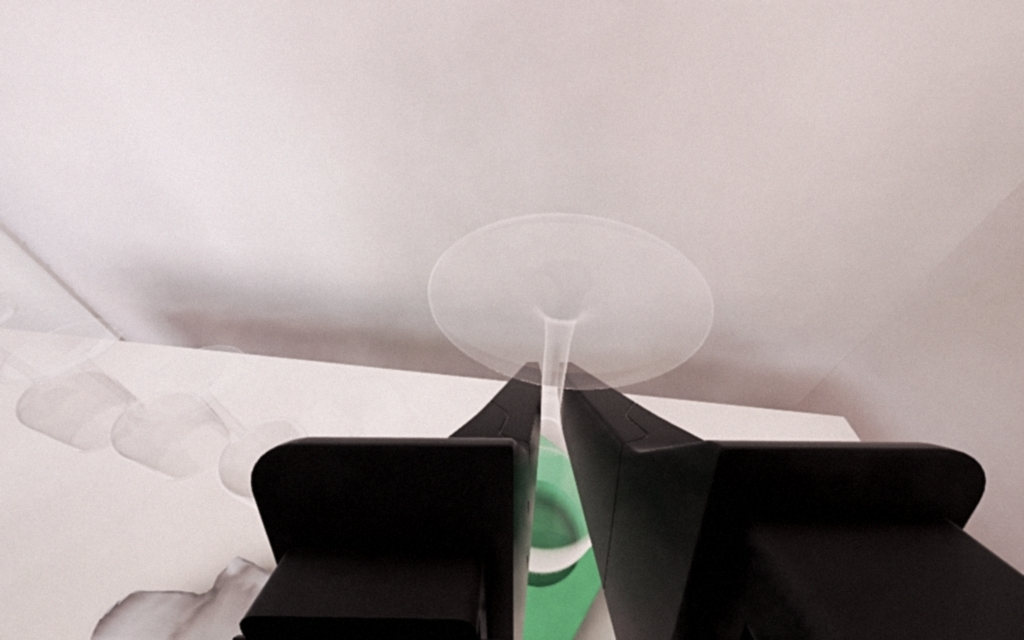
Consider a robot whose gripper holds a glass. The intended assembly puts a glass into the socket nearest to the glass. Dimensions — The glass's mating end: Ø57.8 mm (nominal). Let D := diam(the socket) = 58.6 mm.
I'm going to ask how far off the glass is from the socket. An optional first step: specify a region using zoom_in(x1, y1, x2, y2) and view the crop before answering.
zoom_in(250, 90, 800, 640)
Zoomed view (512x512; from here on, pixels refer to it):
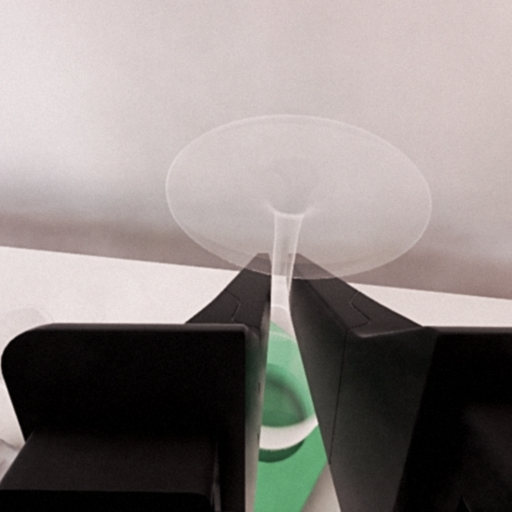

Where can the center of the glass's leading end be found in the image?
[268, 385]

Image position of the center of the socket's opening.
[266, 407]

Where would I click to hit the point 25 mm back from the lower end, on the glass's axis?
[271, 365]

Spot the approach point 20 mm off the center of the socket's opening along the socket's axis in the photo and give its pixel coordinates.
[268, 397]

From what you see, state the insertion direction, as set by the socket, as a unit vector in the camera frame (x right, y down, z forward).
[0.01, 0.74, 0.67]

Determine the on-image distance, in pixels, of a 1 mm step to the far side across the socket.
1.7

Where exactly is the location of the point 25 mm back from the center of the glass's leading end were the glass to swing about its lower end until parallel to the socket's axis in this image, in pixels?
[271, 364]

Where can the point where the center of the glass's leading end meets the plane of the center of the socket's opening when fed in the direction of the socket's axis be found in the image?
[263, 423]

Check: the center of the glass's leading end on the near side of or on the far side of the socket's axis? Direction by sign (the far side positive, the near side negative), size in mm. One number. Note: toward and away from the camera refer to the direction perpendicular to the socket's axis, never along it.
-10

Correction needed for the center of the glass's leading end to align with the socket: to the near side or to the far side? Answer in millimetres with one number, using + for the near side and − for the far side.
-10

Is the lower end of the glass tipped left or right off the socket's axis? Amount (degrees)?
0°

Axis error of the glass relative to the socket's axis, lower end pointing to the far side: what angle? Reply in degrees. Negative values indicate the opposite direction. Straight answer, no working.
1
